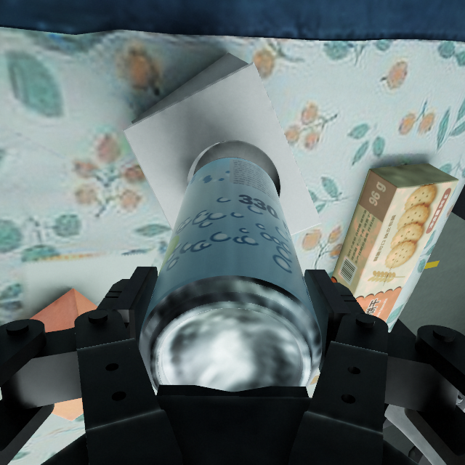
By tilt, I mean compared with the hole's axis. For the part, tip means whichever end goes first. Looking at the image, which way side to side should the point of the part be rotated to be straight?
Right
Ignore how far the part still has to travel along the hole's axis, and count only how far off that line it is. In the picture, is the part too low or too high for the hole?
It's too low in the picture.
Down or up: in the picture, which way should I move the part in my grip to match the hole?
up
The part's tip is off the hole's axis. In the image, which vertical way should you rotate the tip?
Down
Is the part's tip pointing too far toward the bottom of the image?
No
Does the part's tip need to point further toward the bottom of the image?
Yes
